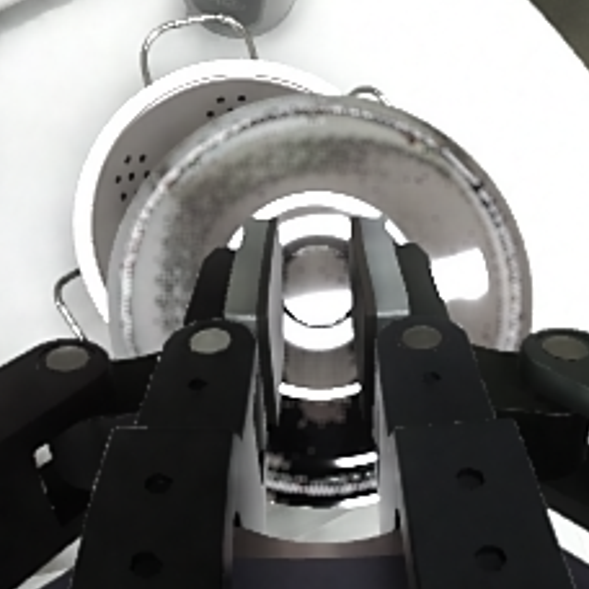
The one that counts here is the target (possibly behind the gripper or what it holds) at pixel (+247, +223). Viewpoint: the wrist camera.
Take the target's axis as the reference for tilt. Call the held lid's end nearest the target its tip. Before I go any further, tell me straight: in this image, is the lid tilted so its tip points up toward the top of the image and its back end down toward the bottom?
No

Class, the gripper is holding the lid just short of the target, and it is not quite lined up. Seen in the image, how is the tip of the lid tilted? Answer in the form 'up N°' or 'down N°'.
down 4°

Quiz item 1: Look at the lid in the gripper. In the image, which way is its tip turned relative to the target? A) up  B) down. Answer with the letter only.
B

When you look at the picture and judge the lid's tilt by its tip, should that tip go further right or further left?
The tip should go further left.

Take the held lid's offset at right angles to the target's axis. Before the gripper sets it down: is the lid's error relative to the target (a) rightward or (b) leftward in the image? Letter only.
a

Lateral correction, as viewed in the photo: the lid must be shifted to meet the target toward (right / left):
Left

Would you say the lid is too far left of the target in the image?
No

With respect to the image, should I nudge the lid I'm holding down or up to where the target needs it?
up
